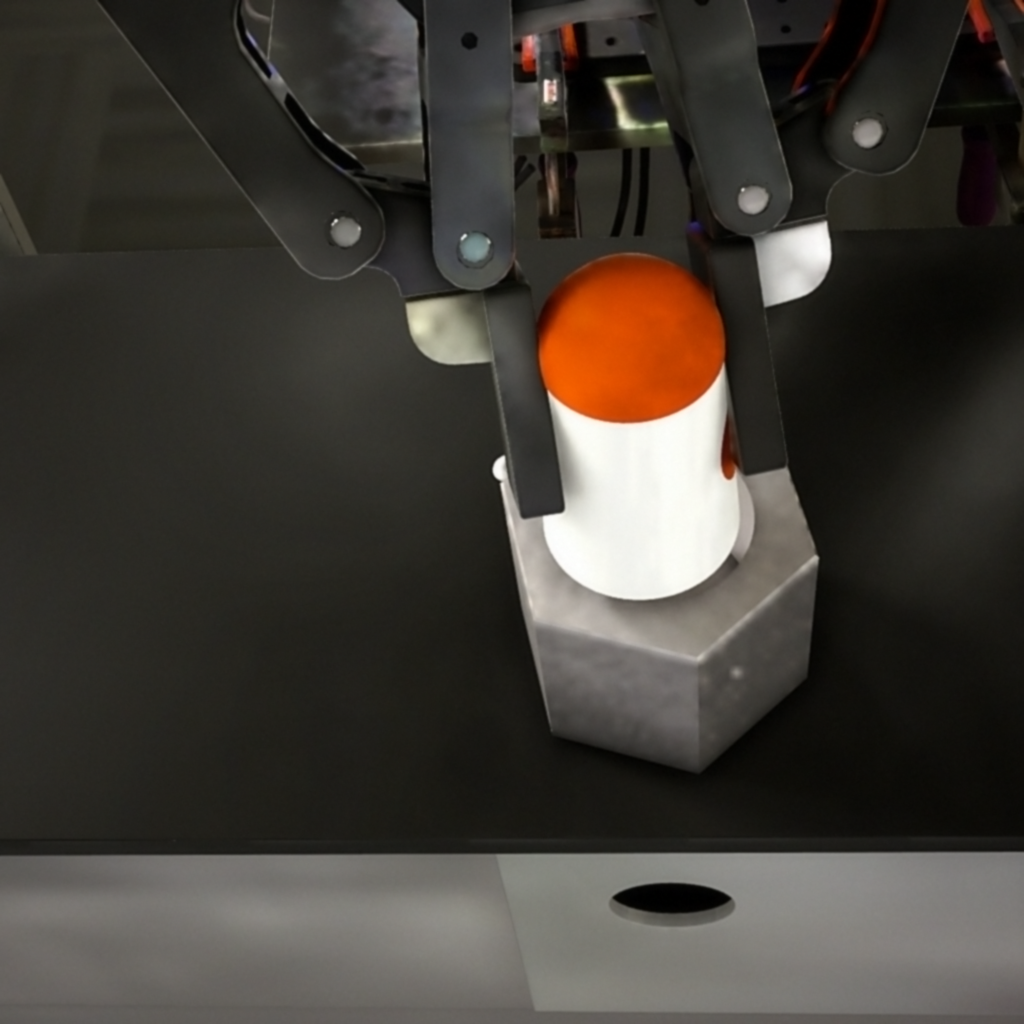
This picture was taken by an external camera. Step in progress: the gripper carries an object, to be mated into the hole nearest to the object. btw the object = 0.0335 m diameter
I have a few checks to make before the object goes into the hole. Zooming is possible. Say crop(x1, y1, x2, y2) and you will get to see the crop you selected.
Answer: crop(330, 190, 890, 750)
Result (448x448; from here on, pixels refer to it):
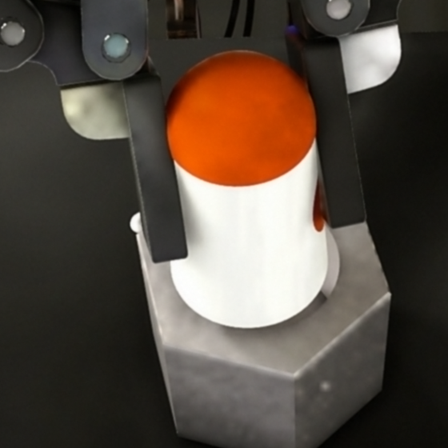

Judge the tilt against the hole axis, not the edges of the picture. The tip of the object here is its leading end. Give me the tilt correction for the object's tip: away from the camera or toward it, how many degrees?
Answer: Away from the camera, 4°

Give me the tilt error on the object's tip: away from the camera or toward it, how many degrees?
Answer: Toward the camera, 4°

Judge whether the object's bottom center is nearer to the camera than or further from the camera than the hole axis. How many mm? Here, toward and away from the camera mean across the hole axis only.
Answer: nearer, 6 mm

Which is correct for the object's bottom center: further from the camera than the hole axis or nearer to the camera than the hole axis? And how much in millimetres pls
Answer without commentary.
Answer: nearer, 6 mm

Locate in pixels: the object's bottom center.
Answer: (249, 264)

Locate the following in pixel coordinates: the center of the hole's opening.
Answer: (260, 262)

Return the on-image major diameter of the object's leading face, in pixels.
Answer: 156 px

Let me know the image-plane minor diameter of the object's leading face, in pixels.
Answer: 125 px

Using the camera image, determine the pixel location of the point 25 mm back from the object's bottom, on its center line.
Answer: (244, 192)

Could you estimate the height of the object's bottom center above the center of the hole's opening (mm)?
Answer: 8 mm

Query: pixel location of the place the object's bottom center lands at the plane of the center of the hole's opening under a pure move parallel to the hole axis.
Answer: (250, 284)
